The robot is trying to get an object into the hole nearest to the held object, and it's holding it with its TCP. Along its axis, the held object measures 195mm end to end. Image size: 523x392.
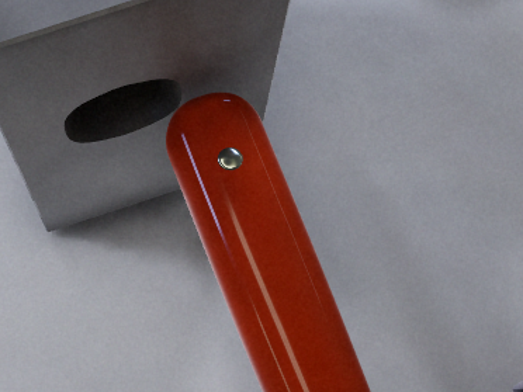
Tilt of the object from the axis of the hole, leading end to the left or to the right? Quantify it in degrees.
1° right
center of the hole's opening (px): x=123, y=112
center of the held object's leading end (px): x=199, y=100
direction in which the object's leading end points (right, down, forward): [-0.29, -0.88, 0.37]
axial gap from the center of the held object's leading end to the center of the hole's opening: 3.4 mm
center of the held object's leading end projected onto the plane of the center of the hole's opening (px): x=193, y=86
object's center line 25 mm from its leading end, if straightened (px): x=245, y=211
